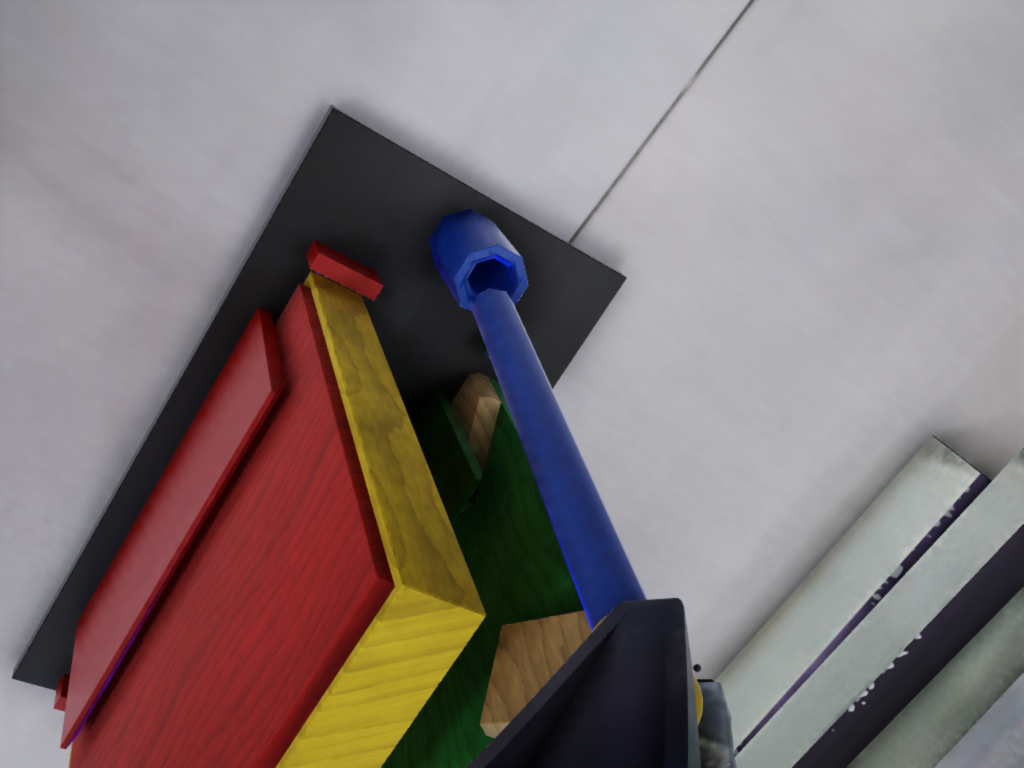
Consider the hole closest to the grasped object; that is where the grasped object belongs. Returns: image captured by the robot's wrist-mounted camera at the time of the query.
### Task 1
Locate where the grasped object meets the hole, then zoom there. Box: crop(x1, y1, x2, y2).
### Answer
crop(410, 190, 570, 350)
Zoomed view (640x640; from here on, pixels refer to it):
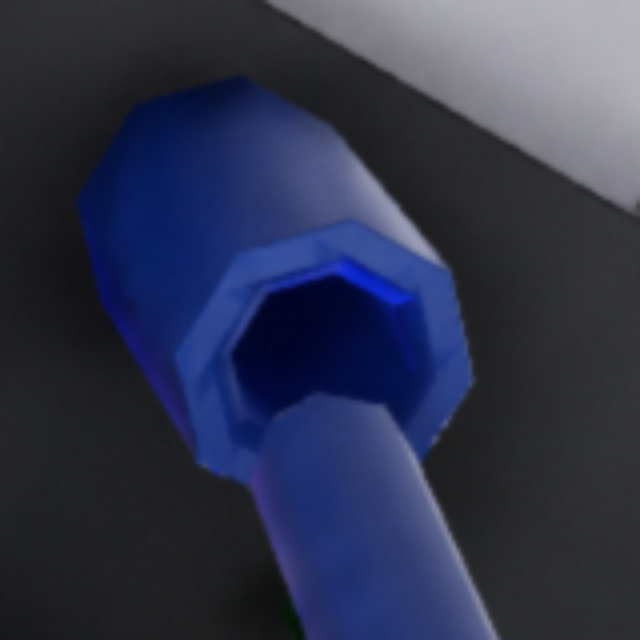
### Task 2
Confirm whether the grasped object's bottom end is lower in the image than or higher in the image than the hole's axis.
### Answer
higher
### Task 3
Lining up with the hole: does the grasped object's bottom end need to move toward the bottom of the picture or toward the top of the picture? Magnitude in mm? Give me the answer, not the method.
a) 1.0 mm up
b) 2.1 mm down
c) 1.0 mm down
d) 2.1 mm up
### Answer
c
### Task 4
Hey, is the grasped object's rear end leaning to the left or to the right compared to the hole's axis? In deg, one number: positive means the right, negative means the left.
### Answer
-4.0
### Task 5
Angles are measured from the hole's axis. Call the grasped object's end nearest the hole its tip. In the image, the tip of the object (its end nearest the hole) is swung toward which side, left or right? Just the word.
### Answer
right
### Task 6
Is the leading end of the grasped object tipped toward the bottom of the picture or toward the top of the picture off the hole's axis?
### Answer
up
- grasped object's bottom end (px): (322, 447)
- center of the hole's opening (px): (325, 369)
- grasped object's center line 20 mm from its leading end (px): (388, 605)
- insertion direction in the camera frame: [-0.26, -0.43, 0.86]
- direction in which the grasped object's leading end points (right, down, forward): [-0.19, -0.49, 0.85]
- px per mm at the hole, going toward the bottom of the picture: 15.2
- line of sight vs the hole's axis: 25.3°
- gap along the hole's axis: 14.5 mm
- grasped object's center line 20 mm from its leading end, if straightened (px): (413, 582)
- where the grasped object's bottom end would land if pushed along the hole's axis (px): (264, 360)
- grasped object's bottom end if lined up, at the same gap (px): (386, 456)
